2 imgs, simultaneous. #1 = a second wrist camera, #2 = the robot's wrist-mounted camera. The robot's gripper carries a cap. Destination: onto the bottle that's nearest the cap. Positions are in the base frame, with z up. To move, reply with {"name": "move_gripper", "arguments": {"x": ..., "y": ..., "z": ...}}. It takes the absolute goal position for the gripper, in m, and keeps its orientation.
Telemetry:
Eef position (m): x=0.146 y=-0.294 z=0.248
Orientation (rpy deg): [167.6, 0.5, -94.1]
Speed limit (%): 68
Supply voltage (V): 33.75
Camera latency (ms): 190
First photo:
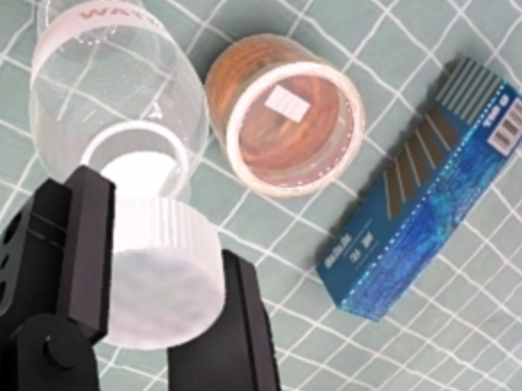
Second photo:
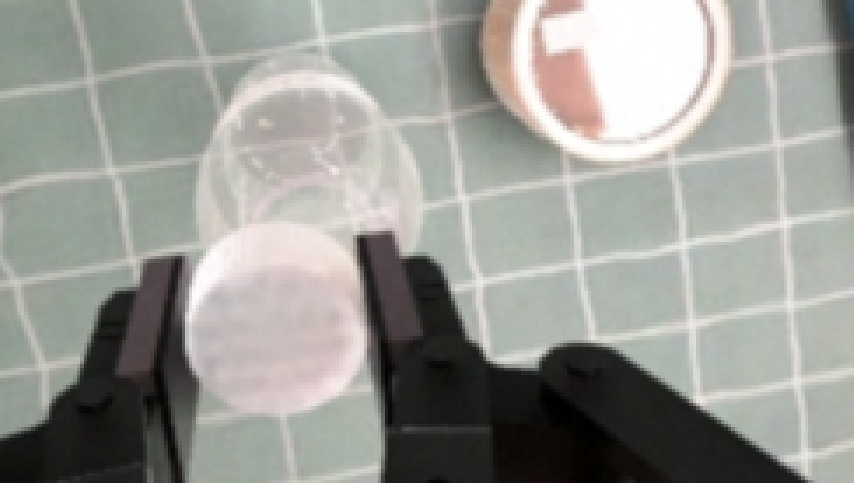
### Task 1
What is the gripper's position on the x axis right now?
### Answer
0.146 m

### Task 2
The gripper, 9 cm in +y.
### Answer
{"name": "move_gripper", "arguments": {"x": 0.146, "y": -0.204, "z": 0.248}}

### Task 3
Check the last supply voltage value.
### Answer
33.75 V
